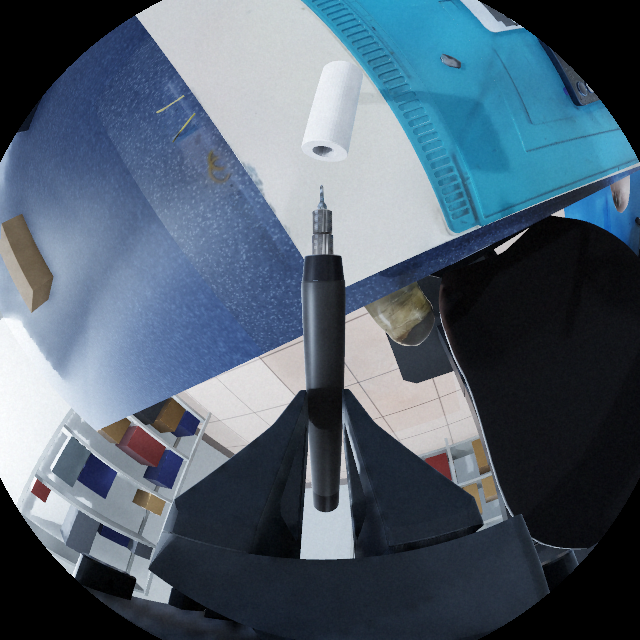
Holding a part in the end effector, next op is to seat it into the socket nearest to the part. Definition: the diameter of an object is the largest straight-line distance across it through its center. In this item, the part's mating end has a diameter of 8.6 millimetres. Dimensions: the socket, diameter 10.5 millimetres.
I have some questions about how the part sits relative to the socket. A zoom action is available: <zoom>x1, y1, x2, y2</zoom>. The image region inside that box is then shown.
<zoom>250, 110, 400, 260</zoom>
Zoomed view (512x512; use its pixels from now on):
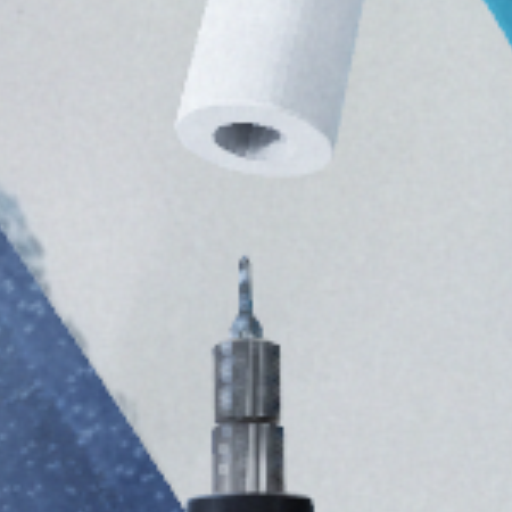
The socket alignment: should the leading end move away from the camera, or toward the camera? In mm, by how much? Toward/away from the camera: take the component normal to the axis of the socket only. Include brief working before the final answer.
Leading end at [244, 255], socket at [254, 142]
Gap along the axis ≈ 15.8 mm
Pushed straight in, it lands at [267, 145]
Its miss has a component of 0.4 px away from the camera
Scale that way ≈ 3.43 px/mm
Offset = 0.4 / 3.43 = 0.1 mm
Final answer: 0.1 mm toward
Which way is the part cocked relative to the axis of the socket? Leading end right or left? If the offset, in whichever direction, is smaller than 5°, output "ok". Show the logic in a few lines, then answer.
Leading end at [244, 255]
20 mm back along its center line: [247, 412]
If it were straight, that would be at [213, 409]
The difference has a component of 33.6 px right
At about 8.47 px/mm, that's 33.6 / 8.47 = 4.0 mm
Its back end leans asin(4.0 / 20) = 12° that way, so its leading end points left
Final answer: Left
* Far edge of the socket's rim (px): [250, 159]
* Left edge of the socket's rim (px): [212, 135]
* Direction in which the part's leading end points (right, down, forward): [-0.02, -0.98, -0.21]
